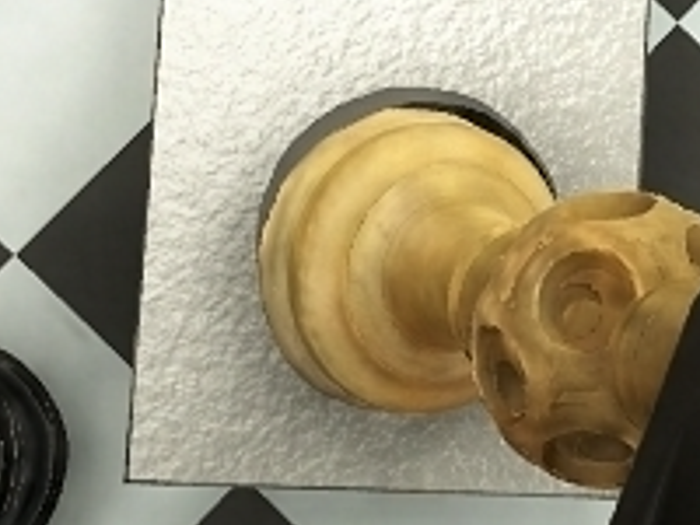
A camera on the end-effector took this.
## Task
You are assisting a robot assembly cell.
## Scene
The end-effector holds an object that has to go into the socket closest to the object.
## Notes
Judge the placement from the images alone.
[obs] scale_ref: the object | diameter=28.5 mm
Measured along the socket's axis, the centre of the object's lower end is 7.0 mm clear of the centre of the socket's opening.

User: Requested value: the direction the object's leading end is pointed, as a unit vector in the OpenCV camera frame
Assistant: [-0.52, -0.01, 0.85]
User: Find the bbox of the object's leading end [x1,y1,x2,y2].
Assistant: [255, 108, 534, 407]
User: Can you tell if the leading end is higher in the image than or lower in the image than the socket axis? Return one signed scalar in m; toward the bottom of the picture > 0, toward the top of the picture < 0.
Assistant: 0.0017
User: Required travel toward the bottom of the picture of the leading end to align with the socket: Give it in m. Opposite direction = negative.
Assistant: -0.0017
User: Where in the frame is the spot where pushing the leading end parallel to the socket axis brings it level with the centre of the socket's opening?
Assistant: [405, 255]
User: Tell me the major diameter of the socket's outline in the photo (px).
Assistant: 312 px
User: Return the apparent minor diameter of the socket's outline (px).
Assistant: 300 px
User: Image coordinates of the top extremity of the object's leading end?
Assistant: [408, 106]
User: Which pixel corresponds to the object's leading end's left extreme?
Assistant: [251, 268]
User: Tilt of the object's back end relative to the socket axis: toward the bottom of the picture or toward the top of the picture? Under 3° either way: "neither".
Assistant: Down
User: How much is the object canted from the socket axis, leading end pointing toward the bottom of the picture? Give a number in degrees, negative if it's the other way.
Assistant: -5
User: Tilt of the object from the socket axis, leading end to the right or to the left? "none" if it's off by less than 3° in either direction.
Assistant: Left
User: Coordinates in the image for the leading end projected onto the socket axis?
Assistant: [404, 240]
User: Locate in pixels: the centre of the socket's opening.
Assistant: [409, 238]
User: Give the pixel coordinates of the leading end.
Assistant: [400, 257]
